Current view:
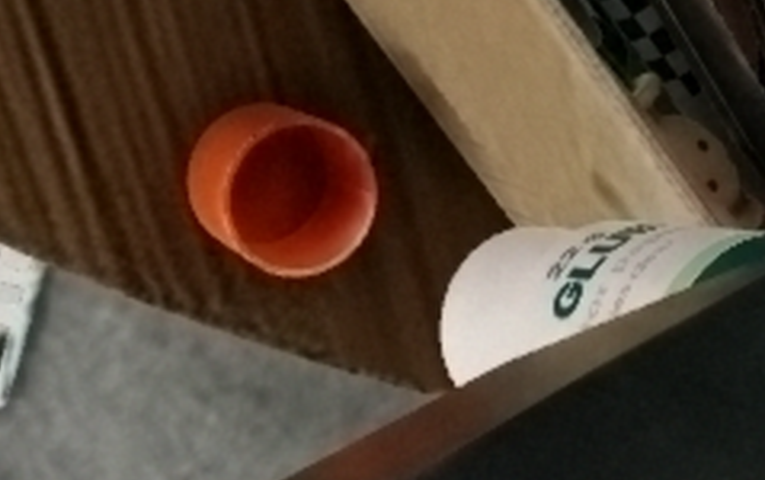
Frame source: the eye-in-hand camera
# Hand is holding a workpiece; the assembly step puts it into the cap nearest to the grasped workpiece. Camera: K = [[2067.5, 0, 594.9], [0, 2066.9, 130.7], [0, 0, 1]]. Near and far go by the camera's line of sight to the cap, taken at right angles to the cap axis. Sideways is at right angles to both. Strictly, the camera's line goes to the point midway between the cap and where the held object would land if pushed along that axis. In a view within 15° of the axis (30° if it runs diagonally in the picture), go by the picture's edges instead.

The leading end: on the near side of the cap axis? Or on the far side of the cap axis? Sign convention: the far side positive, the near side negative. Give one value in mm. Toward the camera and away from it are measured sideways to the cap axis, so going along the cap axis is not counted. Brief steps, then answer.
Leading end at (529, 325), cap at (301, 197)
Gap along the axis ≈ 103.8 mm
Pushed straight in, it lands at (277, 193)
Its miss has a component of 22.9 px to the near side
Scale that way ≈ 5.82 px/mm
Offset = 22.9 / 5.82 = 3.9 mm
=> -3.9
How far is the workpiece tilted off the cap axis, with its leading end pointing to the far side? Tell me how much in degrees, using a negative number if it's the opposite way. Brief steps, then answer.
If it were straight, the workpiece would be seen about 27° from end-on
It's seen about 29° from end-on
Its back end leans 29 - 27 = 2° to the far side, so its leading end points to the near side
=> -2
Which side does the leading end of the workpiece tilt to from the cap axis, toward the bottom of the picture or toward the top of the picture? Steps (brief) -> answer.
Leading end at (529, 325)
10 mm back along its center line: (571, 332)
If it were straight, that would be at (564, 343)
The difference has a component of 12.9 px toward the top of the picture
At about 8.82 px/mm, that's 12.9 / 8.82 = 1.5 mm
Its back end leans asin(1.5 / 10) = 9° that way, so its leading end points toward the bottom of the picture
=> Down
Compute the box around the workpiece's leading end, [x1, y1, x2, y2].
[440, 226, 614, 424]
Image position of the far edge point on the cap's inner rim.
(362, 229)
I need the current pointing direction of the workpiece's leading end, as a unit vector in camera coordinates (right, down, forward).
[-0.51, 0.00, 0.86]
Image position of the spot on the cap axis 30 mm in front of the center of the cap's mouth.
(360, 227)
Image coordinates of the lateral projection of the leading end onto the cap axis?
(560, 330)
